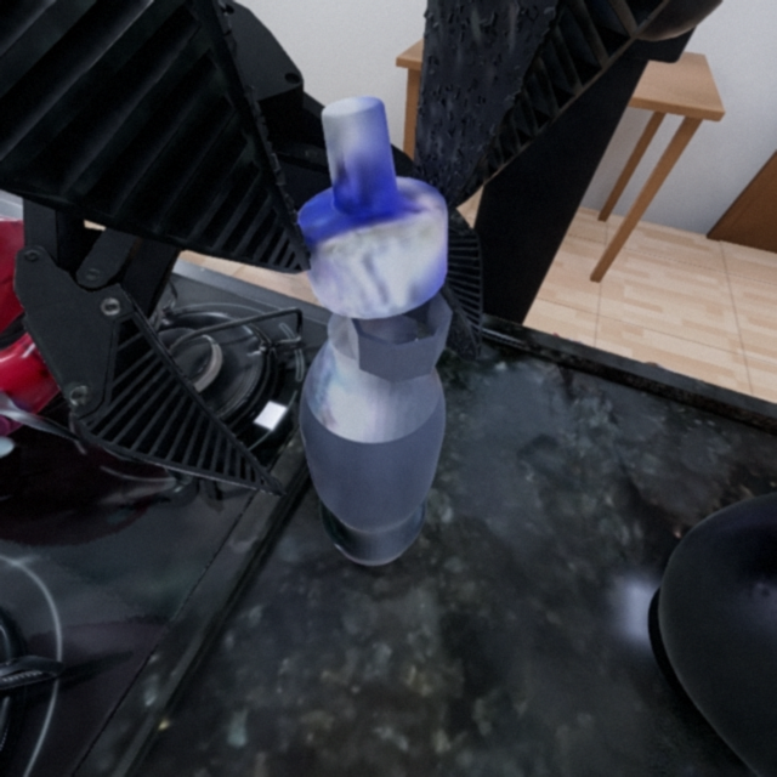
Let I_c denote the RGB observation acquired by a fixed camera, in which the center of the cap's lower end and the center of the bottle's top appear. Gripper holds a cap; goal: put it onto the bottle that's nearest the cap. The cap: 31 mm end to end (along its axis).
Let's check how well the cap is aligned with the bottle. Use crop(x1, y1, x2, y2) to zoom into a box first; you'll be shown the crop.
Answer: crop(210, 40, 610, 440)
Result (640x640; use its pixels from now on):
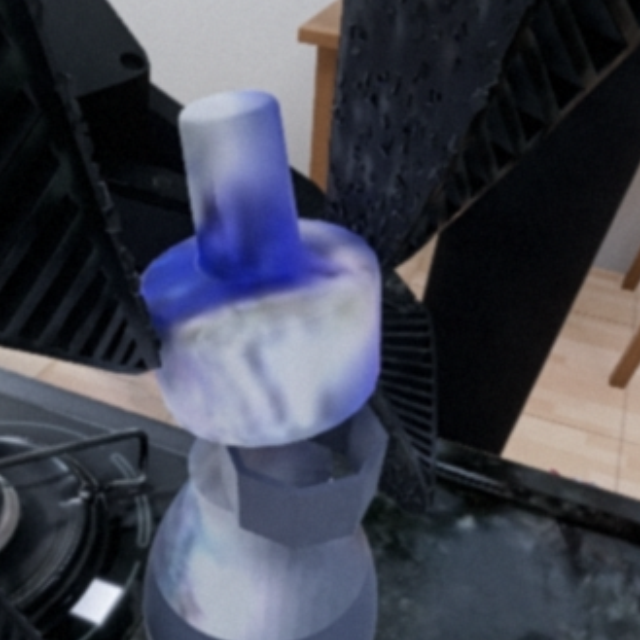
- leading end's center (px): (270, 378)
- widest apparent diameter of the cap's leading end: 216 px
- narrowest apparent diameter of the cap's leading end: 126 px
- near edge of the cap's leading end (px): (263, 449)
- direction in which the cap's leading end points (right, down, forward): [0.11, 0.62, 0.77]
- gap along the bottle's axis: 6 mm
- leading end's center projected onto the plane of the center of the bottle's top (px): (269, 413)
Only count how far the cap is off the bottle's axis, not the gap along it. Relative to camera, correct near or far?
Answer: Near
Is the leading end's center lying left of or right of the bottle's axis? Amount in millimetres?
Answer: left, 5 mm
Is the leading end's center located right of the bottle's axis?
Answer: no
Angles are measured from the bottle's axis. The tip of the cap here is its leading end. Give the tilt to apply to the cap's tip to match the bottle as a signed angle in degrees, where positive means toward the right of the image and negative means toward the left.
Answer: -8.6°
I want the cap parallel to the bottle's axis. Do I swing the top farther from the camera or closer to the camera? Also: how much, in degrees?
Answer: closer, 4.2 degrees
